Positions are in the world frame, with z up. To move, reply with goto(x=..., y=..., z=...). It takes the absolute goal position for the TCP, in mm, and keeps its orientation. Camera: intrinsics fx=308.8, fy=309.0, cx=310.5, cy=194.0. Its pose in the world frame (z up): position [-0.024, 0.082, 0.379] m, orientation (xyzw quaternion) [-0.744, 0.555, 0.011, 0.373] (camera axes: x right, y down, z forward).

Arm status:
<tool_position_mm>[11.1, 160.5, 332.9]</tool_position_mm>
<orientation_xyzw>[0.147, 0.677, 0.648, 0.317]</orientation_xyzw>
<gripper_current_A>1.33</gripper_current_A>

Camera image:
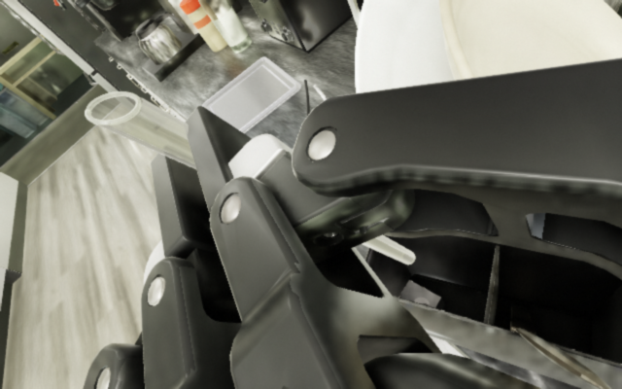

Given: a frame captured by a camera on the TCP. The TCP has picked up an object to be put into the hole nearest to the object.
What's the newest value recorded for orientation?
[0.147, 0.677, 0.648, 0.317]
